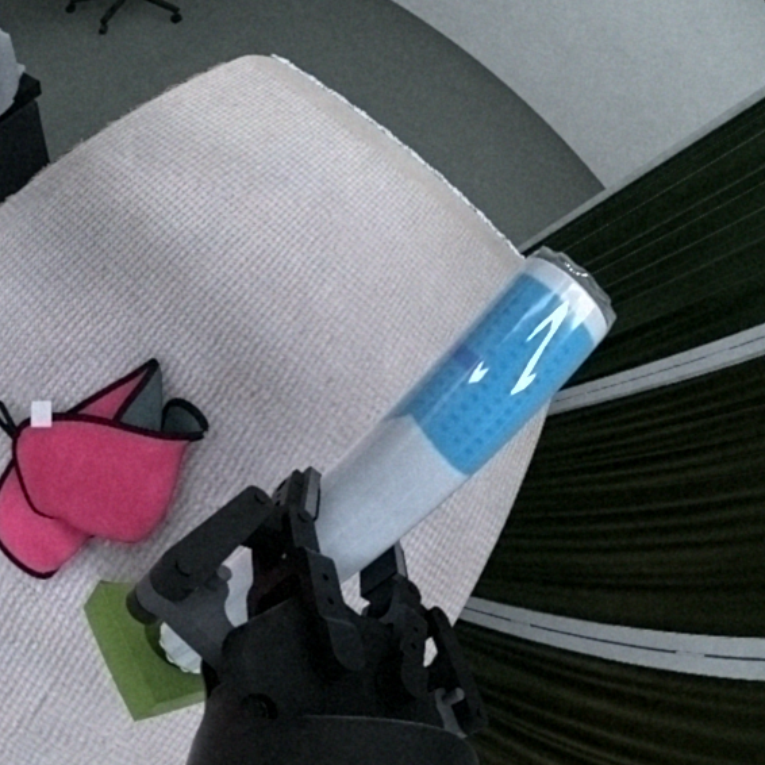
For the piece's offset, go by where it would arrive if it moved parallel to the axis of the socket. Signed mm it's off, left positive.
-7.9 mm
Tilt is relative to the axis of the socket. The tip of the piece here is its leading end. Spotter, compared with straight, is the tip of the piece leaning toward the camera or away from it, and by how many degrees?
Away from the camera, 9°
